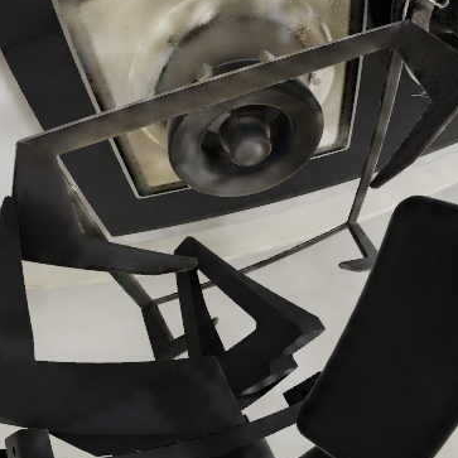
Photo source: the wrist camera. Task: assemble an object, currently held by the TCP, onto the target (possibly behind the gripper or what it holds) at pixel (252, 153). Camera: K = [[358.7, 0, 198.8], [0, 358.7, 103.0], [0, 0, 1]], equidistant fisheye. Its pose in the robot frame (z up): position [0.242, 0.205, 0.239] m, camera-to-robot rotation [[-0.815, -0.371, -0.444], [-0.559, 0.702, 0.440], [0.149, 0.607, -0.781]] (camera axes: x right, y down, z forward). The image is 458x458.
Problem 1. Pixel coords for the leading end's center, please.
(252, 204)
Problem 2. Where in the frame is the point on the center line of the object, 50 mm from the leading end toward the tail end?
(284, 264)
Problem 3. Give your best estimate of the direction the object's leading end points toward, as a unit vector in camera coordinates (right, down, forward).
[-0.31, -0.57, 0.76]
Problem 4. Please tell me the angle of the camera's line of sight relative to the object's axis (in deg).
59°
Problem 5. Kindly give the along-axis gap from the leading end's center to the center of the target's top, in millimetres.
44 mm
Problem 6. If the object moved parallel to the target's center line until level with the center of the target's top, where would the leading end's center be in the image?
(237, 157)
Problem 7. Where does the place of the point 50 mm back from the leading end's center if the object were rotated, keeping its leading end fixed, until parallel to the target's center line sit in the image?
(271, 268)
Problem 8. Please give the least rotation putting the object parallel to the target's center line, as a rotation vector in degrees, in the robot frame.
[-6, 7, 0]
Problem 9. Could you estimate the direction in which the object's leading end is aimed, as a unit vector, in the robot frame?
[0.13, 0.11, -0.99]
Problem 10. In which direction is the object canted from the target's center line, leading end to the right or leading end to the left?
left
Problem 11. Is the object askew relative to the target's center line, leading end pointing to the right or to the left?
left
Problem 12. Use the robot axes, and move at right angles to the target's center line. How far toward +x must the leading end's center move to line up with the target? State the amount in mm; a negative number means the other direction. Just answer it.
-7
